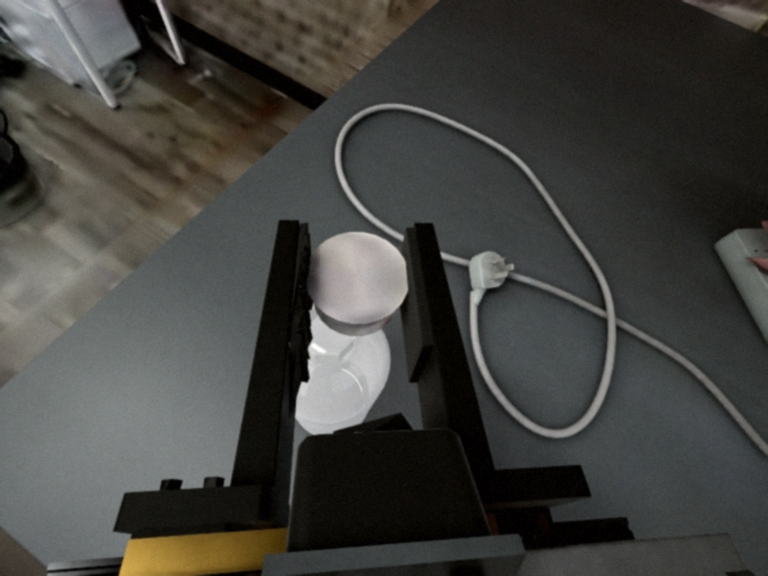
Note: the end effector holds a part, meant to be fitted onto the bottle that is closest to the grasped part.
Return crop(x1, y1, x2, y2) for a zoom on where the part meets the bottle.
crop(250, 200, 440, 390)
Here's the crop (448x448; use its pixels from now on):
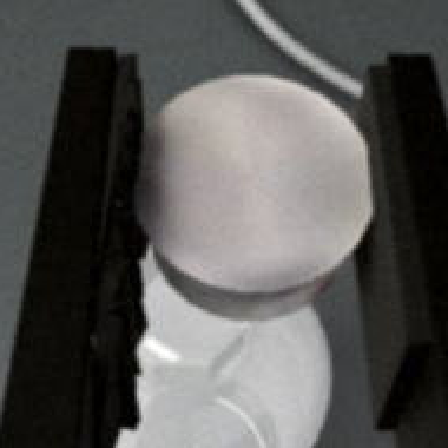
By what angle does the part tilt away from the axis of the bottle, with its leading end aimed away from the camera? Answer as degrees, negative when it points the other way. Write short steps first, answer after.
Leading end at [250, 226]
10 mm back along its center line: [252, 198]
If it were straight, that would be at [253, 198]
The difference has a component of 0.6 px away from the camera
At about 6.1 px/mm, that's 0.6 / 6.1 = 0.1 mm
Its tail end leans asin(0.1 / 10) = 1° that way, so its leading end points toward the camera
Answer: -1
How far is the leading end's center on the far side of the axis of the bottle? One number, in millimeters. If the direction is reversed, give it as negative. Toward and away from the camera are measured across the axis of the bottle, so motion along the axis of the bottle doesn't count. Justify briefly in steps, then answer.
Leading end at [250, 226], bottle at [181, 301]
Gap along the axis ≈ 32.1 mm
Pushed straight on, it lands at [242, 295]
Its miss has a component of 6.2 px away from the camera
Scale that way ≈ 5.0 px/mm
Offset = 6.2 / 5.0 = 1.2 mm
Answer: 1.2
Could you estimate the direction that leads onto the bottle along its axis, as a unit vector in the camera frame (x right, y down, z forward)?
[-0.11, 0.43, 0.90]
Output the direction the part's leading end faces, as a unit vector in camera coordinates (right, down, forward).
[-0.11, 0.44, 0.89]
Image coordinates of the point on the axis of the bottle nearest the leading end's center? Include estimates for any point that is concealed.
[176, 232]
